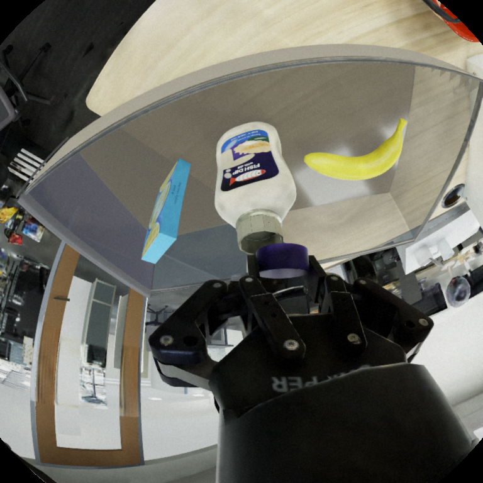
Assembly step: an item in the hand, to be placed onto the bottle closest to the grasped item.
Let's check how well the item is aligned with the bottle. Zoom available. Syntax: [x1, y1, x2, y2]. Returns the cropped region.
[190, 190, 350, 350]
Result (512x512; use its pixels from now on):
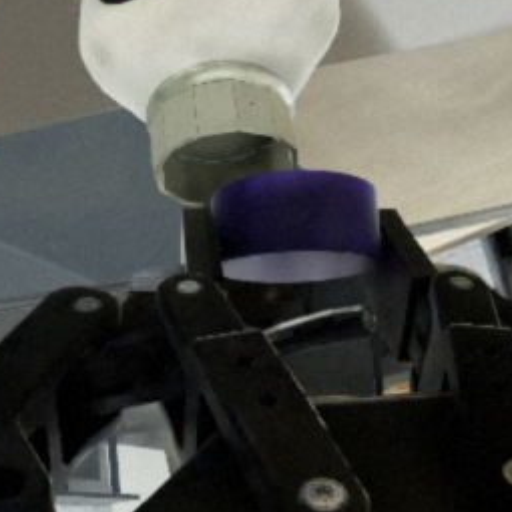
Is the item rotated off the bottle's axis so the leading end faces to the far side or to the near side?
near side
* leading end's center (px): (292, 196)
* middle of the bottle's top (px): (227, 171)
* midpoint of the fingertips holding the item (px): (287, 241)
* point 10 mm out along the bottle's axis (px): (231, 206)
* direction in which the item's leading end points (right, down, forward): [0.01, -0.94, 0.33]
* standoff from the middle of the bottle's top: 9 mm
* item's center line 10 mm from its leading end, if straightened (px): (299, 233)
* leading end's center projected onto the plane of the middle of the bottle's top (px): (287, 166)
